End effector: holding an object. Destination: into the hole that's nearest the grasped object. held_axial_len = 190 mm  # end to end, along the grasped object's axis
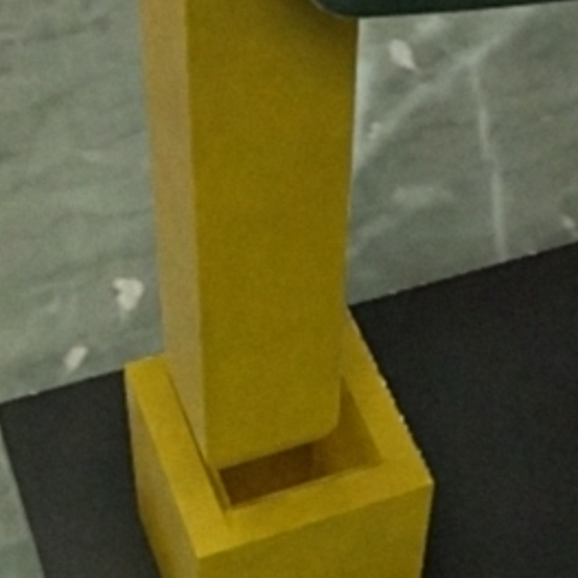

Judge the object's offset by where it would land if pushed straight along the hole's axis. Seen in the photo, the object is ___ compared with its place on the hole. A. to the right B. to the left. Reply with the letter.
B
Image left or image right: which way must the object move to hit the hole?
Image right
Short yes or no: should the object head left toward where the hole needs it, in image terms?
No
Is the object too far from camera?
No
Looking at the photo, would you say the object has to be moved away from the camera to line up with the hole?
Yes
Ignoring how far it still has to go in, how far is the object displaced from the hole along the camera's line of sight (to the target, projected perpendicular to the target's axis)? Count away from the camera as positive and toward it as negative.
-1.5 mm
